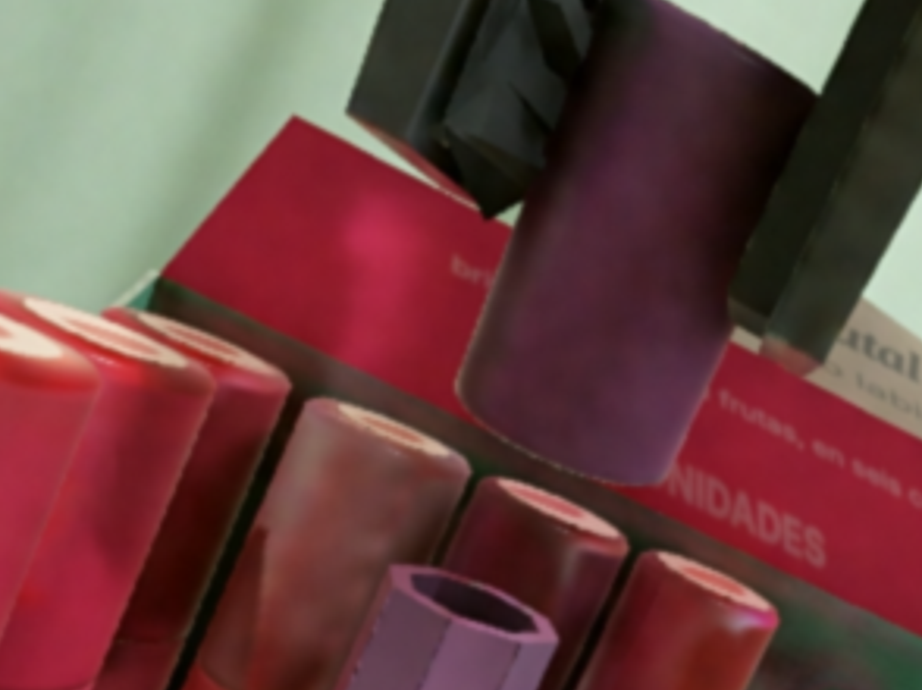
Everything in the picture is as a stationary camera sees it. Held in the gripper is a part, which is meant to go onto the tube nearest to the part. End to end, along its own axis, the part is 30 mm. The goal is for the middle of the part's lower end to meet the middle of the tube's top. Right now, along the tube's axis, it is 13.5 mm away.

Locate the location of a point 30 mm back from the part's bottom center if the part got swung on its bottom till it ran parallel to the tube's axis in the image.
(731, 67)

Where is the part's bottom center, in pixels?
(563, 433)

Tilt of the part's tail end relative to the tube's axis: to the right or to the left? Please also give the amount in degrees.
left, 1.8°

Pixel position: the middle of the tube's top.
(476, 603)

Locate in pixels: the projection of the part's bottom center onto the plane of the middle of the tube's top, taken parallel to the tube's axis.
(492, 588)

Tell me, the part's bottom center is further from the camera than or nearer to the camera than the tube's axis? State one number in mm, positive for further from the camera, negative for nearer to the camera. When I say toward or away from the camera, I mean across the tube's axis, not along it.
6.4

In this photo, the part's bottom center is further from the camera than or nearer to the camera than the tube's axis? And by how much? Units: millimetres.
further, 6.4 mm

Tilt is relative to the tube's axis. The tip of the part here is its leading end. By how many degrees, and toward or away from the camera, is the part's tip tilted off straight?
12.6 degrees, away from the camera.

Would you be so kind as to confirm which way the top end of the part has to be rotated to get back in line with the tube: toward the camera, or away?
Away
